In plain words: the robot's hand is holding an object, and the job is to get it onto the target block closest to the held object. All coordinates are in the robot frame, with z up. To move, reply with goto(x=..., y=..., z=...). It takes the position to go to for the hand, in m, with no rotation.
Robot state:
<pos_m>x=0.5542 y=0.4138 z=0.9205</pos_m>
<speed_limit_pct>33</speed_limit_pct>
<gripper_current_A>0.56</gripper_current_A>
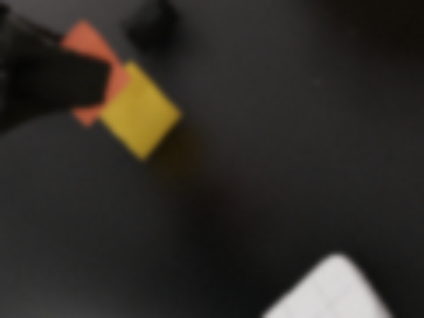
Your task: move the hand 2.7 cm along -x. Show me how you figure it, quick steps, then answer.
Now at x=0.5542 y=0.4138 z=0.9205
Move by x=-0.0270 y=0.0000 z=0.0000
x: 0.5542 - 0.0270 = 0.5272
y: 0.4138 + 0.0000 = 0.4138
z: 0.9205 + 0.0000 = 0.9205
Answer: goto(x=0.5272, y=0.4138, z=0.9205)
